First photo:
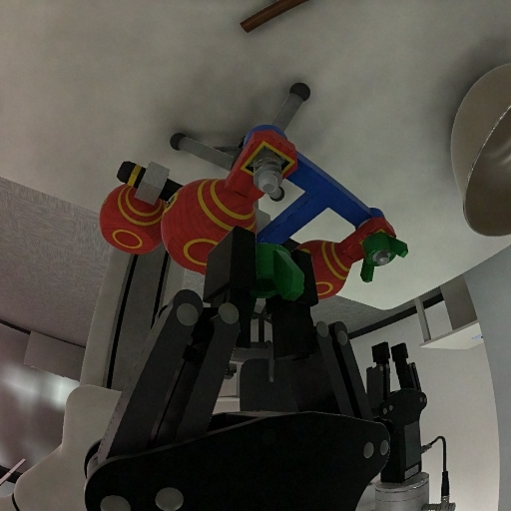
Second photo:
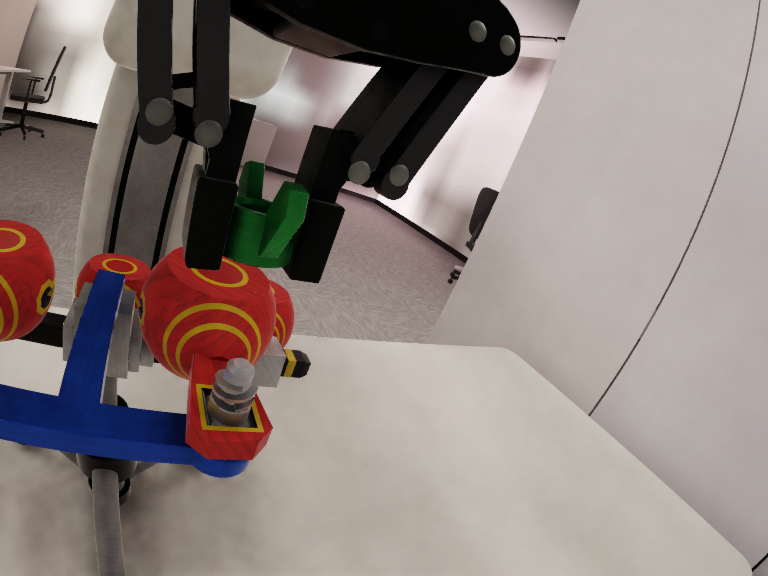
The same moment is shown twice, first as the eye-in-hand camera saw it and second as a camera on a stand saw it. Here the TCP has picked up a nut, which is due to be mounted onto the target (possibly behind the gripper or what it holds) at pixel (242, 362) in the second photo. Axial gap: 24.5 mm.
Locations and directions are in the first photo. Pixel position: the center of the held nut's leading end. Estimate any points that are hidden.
x=263, y=256
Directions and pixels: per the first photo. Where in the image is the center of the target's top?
x=268, y=188
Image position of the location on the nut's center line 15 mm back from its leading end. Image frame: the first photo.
x=264, y=300
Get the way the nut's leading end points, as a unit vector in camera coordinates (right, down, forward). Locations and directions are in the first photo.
[-0.01, -0.87, 0.50]
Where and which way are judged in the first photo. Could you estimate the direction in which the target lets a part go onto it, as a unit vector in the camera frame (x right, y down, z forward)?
[0.00, -0.83, 0.56]
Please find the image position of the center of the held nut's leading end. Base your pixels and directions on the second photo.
x=251, y=253
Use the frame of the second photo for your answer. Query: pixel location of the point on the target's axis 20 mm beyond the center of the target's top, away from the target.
x=263, y=288
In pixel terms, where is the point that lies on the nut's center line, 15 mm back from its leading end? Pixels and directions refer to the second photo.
x=268, y=188
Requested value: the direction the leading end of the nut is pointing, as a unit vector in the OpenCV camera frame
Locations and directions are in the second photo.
[-0.32, 0.90, 0.30]
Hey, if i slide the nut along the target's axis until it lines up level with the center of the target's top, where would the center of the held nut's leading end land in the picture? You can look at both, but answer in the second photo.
x=226, y=343
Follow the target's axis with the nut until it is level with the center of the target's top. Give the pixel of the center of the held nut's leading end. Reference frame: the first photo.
x=261, y=203
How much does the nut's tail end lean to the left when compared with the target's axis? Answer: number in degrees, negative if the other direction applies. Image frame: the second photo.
4
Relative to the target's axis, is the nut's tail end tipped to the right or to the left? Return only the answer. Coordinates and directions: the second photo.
Left
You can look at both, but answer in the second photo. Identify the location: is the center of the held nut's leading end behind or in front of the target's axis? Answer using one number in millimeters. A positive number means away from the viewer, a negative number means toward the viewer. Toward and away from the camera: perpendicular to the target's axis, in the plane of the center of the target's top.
6
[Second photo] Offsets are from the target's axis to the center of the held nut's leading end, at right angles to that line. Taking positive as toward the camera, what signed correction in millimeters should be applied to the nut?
+6 mm
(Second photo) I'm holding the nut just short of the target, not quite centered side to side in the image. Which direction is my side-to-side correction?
Rightward.
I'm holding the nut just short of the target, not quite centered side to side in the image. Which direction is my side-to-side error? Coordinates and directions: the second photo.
Leftward.
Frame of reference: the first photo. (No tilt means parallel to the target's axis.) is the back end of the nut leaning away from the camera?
yes
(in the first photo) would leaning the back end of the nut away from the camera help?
no
